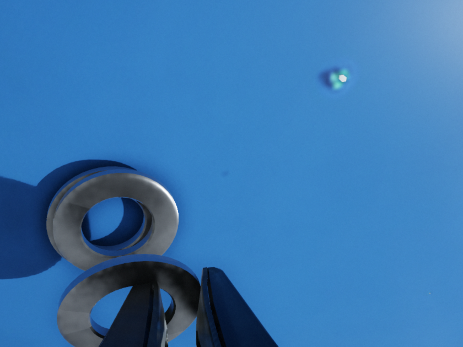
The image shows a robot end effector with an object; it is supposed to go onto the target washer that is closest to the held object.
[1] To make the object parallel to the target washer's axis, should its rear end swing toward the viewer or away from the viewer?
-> toward
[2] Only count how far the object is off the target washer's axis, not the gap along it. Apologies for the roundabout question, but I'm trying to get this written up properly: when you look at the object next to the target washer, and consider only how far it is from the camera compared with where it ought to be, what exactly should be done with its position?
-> Move it closer to the camera
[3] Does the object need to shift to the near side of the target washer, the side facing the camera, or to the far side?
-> near
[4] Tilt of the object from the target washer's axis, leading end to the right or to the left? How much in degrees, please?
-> 0°
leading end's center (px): (131,303)
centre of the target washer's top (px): (117,228)
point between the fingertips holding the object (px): (177,295)
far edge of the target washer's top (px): (124,276)
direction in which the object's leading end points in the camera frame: [-0.22, -0.54, 0.81]
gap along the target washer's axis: 18.2 mm
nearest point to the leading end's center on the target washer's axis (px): (125,282)
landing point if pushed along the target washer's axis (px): (123,247)
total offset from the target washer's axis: 6.0 mm
